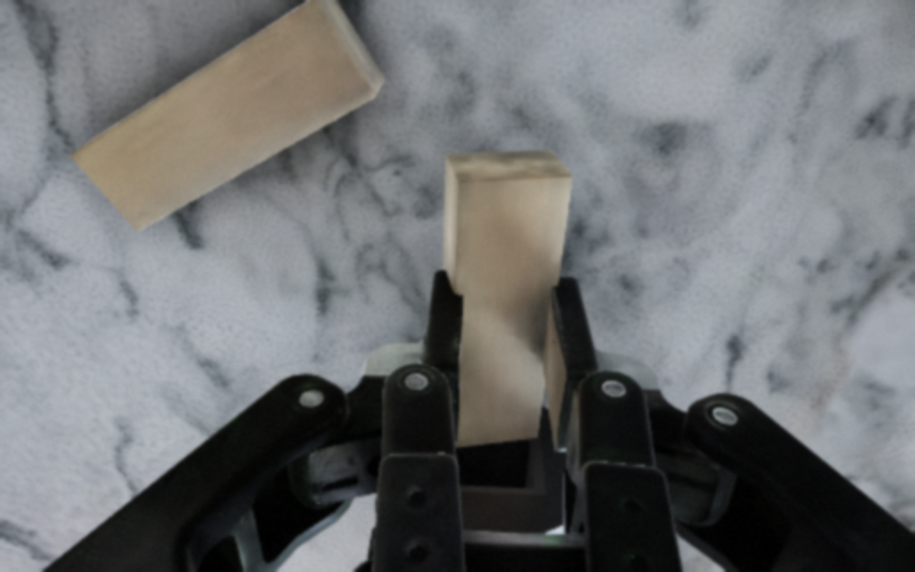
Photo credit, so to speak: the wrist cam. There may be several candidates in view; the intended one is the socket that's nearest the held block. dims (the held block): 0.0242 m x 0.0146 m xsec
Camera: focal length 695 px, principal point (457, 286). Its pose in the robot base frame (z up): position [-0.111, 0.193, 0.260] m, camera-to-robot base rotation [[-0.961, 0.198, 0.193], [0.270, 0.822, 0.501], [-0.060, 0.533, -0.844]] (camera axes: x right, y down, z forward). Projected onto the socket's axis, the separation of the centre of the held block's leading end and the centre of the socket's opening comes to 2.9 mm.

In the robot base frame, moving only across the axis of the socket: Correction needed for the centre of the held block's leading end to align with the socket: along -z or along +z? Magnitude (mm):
+z, 10.7 mm

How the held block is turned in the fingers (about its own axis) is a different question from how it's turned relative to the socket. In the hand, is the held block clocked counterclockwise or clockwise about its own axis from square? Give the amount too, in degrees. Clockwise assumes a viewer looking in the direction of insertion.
Counterclockwise, 12.9°

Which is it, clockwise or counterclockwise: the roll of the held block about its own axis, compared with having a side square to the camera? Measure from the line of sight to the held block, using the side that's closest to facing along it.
Counterclockwise

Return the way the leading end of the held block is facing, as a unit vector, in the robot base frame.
[0.30, 0.95, 0.00]

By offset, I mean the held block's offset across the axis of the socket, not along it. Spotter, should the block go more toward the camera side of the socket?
Yes

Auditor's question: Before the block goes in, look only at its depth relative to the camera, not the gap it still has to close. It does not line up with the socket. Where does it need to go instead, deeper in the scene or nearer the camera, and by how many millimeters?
Nearer the camera, 10.7 mm

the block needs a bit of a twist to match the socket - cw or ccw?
cw

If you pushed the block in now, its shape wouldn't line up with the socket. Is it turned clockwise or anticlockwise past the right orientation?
It's turned anticlockwise past it.

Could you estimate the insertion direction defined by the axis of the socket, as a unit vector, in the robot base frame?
[0.30, 0.95, 0.00]
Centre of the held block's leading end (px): (487, 424)
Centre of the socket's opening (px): (481, 461)
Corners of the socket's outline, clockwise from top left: (433, 435), (530, 440), (534, 488), (428, 483)
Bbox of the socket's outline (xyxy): [428, 435, 534, 488]
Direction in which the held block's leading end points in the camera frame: [-0.03, 0.84, 0.54]
